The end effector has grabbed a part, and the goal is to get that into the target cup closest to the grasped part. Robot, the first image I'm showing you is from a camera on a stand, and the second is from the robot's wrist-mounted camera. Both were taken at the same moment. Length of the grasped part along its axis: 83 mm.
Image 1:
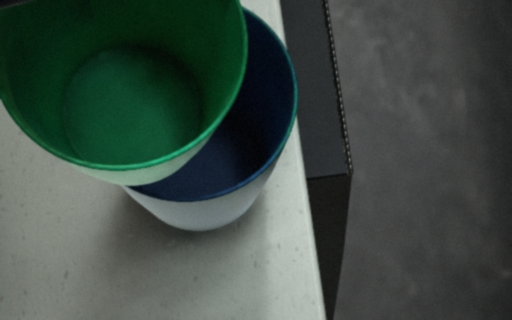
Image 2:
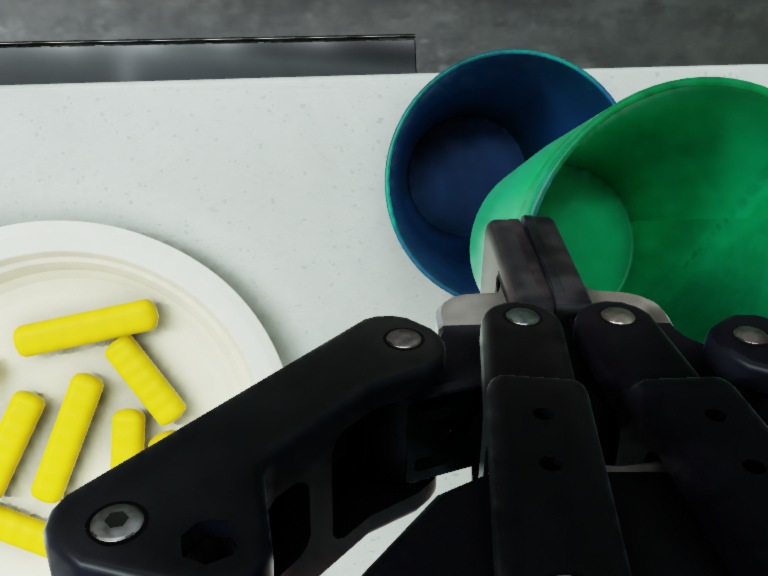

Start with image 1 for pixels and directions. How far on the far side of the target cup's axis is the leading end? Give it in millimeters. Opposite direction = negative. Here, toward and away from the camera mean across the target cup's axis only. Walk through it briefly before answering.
Image 1: leading end at (132, 113), target cup at (186, 95)
Image 2: leading end at (553, 247), target cup at (513, 181)
Let g be the gap along the axis, d the offset away from image 1's camera, and s the offset to the right in image 1
s ≈ -19.9 mm
In image 1 it looks -3.3 mm out along the axis: 0.36 g + 0.93 d + 0.04 s = -3.3
In image 2 it looks 14.0 mm out along the axis: 0.23 g - 0.95 d - 0.21 s = 14.0
Solving: g = 12.2 mm, d = -7.4 mm
=> -7.4

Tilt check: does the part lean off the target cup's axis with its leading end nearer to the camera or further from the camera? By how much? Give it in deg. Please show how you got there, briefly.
If it were straight, the part would be seen about 21° from end-on
It's seen about 15° from end-on
Its tail end leans 21 - 15 = 6° nearer to the camera, so its leading end points further from the camera
=> further, 6°
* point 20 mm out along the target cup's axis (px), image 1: (183, 74)
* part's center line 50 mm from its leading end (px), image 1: (124, 74)
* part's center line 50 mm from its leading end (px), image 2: (630, 262)
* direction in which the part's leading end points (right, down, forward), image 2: [-0.17, -0.12, 0.98]
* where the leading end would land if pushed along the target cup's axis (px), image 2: (542, 243)
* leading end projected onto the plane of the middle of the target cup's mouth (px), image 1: (135, 125)
